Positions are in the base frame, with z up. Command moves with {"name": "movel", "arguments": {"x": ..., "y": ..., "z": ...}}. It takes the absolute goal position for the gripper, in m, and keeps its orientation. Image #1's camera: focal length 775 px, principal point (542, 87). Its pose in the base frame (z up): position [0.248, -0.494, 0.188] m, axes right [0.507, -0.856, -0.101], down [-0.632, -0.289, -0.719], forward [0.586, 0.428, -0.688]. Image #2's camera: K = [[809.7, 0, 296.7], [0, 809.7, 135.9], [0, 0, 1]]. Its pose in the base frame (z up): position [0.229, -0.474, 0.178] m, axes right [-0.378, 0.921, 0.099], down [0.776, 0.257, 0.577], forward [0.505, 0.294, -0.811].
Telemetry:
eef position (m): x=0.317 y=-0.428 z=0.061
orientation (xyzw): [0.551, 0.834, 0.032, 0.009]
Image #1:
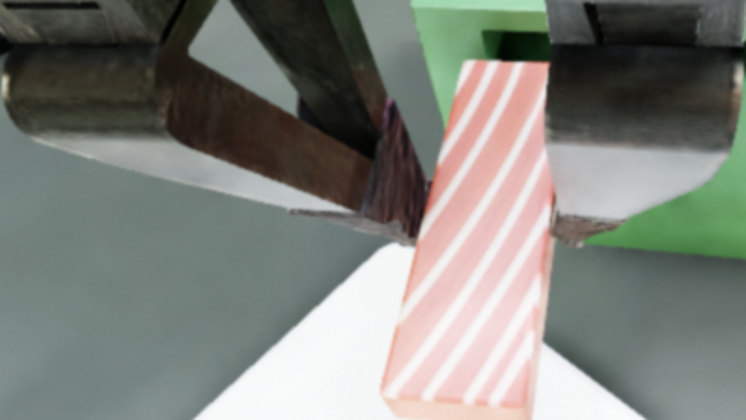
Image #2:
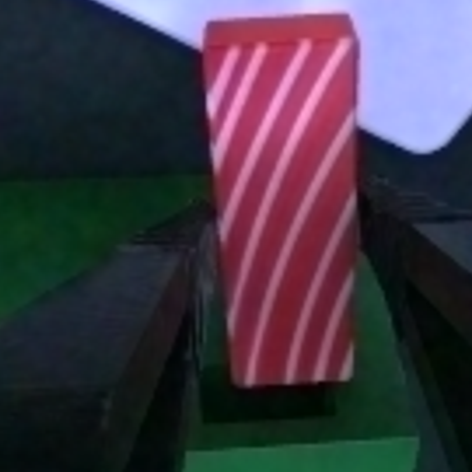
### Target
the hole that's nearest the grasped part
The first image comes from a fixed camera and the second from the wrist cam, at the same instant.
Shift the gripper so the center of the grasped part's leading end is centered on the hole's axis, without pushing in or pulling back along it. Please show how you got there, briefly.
Now at x=0.317 y=-0.428 z=0.061
Move by x=0.002 y=-0.005 z=0.003
x: 0.317 + 0.002 = 0.319
y: -0.428 - 0.005 = -0.433
z: 0.061 + 0.003 = 0.064
Answer: {"name": "movel", "arguments": {"x": 0.319, "y": -0.433, "z": 0.064}}
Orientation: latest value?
[0.551, 0.834, 0.032, 0.009]
